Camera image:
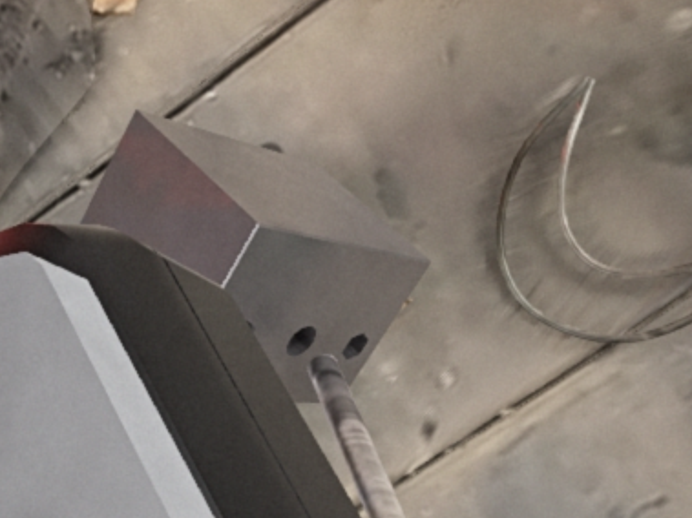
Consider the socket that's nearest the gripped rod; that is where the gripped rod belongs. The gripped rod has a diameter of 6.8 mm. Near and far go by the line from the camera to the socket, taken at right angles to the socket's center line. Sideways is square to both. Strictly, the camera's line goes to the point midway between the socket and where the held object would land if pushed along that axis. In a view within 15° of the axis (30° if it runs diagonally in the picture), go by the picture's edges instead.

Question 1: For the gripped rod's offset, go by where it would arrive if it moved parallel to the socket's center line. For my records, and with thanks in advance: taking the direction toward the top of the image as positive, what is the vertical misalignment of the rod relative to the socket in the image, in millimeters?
-0.6 mm
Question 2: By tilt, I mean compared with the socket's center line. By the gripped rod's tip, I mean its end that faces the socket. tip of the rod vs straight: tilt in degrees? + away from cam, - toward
+18°
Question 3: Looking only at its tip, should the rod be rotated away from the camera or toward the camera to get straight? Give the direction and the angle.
Toward the camera, 18°
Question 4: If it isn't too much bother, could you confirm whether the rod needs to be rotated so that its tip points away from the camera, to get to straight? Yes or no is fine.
No
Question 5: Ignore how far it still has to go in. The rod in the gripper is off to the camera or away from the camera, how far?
Away from the camera, 2.8 mm.
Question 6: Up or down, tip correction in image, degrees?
Down 15°
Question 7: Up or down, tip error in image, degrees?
Up 15°
